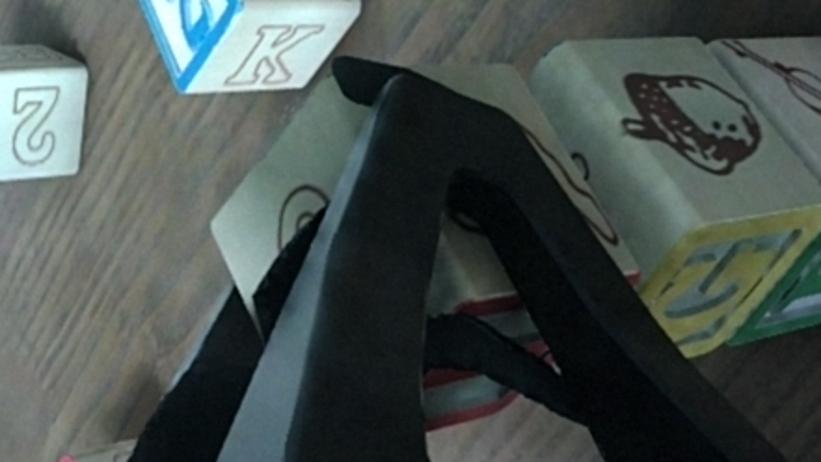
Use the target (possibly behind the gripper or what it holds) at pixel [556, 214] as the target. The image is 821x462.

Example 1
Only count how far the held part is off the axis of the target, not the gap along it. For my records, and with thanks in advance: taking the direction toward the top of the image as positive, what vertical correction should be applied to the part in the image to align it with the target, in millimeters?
+2 mm
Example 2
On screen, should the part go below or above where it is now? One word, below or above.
above
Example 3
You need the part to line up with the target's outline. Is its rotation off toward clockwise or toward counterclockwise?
It's off toward clockwise.
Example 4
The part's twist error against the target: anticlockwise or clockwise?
The twist error is clockwise.
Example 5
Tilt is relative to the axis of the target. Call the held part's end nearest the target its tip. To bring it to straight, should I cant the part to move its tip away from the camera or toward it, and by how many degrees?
Tip toward the camera, 4°
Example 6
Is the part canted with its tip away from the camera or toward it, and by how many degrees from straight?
Tip away from the camera, 4°
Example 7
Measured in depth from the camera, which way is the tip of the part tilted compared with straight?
Away from the camera
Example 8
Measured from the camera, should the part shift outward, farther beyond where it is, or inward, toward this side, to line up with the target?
Inward
